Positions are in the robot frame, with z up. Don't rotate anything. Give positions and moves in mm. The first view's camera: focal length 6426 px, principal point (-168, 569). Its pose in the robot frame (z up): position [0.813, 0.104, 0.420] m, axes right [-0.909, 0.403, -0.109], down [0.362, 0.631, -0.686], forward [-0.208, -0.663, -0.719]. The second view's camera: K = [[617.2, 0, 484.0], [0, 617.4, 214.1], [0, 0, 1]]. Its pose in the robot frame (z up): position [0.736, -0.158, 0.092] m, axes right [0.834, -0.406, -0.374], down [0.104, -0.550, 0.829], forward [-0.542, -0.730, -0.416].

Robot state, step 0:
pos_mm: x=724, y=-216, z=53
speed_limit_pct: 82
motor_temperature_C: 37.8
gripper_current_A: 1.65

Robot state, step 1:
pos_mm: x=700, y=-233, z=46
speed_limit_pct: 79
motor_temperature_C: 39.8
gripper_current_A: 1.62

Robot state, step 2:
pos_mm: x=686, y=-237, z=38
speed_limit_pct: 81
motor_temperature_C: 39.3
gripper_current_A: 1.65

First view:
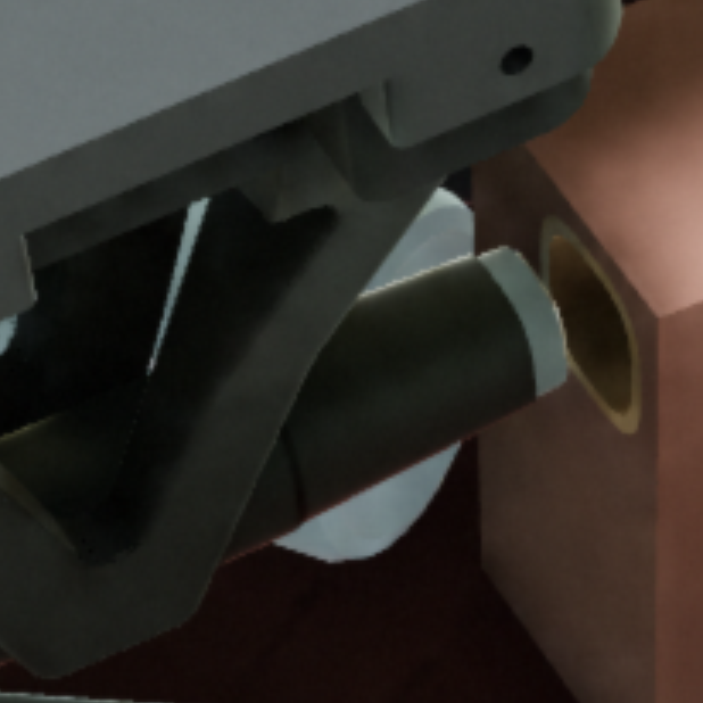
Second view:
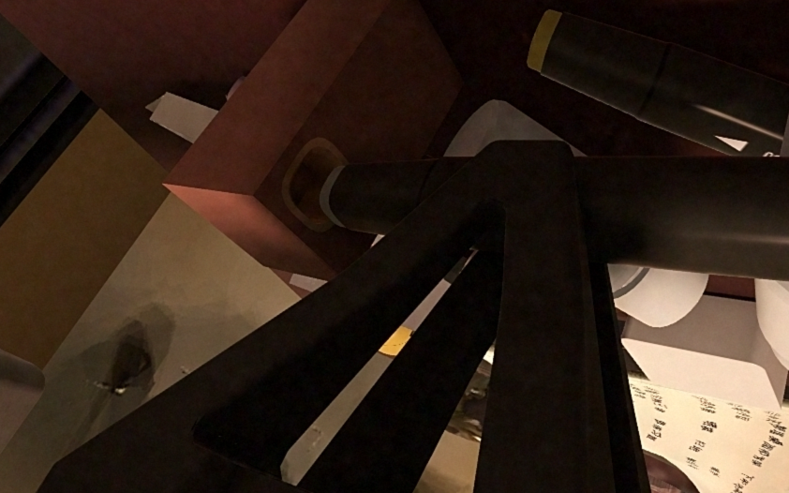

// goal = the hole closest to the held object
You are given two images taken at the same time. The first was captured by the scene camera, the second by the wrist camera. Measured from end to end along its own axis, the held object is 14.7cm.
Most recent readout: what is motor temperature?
39.3 C

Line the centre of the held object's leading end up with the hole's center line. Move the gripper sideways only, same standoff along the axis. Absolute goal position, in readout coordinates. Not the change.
x=686, y=-234, z=38

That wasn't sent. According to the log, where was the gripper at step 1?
x=700, y=-233, z=46
